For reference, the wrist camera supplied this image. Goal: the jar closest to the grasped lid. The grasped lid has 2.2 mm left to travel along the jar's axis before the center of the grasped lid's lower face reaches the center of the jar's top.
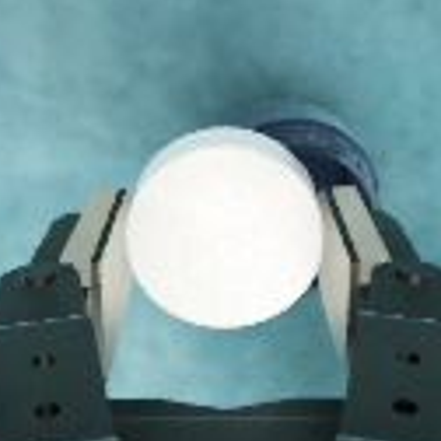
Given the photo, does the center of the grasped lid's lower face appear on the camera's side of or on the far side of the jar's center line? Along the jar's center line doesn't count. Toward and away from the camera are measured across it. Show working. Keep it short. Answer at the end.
Leading end at [225, 216], jar at [300, 223]
Gap along the axis ≈ 2.2 mm
Pushed straight on, it lands at [224, 213]
Its miss has a component of 32.7 px towards the camera
Scale that way ≈ 4.23 px/mm
Offset = 32.7 / 4.23 = 7.7 mm
Answer: Camera's side

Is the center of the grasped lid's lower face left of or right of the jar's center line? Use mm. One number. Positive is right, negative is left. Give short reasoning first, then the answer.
Leading end at [225, 216], jar at [300, 223]
Gap along the axis ≈ 2.2 mm
Pushed straight on, it lands at [224, 213]
Its miss has a component of 69.6 px left
Scale that way ≈ 4.58 px/mm
Offset = 69.6 / 4.58 = 15.2 mm
Answer: -15.2
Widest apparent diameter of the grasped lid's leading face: 187 px
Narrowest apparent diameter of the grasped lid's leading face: 172 px
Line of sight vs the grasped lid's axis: 23°
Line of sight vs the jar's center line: 25°
